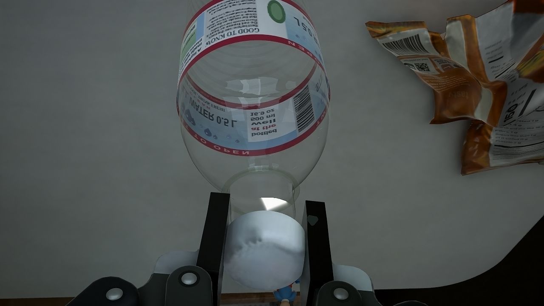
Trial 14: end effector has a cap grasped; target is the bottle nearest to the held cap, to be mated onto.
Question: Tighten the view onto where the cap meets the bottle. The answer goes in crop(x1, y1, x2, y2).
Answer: crop(200, 170, 320, 290)
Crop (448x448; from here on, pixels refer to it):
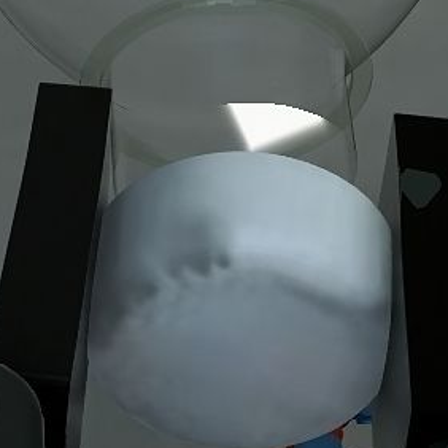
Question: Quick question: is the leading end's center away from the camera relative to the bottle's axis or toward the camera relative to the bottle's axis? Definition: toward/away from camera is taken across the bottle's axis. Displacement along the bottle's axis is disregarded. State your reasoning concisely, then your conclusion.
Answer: Leading end at (243, 260), bottle at (236, 177)
Gap along the axis ≈ 4.3 mm
Pushed straight on, it lands at (239, 221)
Its miss has a component of 44.3 px away from the camera
Scale that way ≈ 6.1 px/mm
Offset = 44.3 / 6.1 = 7.3 mm
Answer: Away
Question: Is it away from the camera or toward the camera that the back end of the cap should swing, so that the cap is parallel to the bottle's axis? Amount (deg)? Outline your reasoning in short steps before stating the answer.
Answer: If it were straight, the cap would be seen about 58° from end-on
It's seen about 47° from end-on
Its back end leans 58 - 47 = 11° toward the camera, so its leading end points away from the camera
Answer: Away, 11°
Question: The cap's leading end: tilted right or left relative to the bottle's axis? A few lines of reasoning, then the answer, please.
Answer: Leading end at (243, 260)
10 mm back along its center line: (240, 344)
If it were straight, that would be at (253, 357)
The difference has a component of 11.2 px left
At about 11.34 px/mm, that's 11.2 / 11.34 = 1.0 mm
Its back end leans asin(1.0 / 10) = 6° that way, so its leading end points right
Answer: Right
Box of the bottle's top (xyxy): [111, 102, 358, 245]
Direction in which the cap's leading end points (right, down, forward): [0.01, -0.60, 0.80]
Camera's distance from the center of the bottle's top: 16.7 cm
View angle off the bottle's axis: 55°
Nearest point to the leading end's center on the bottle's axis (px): (240, 216)
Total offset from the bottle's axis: 7.3 mm
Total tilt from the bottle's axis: 13°
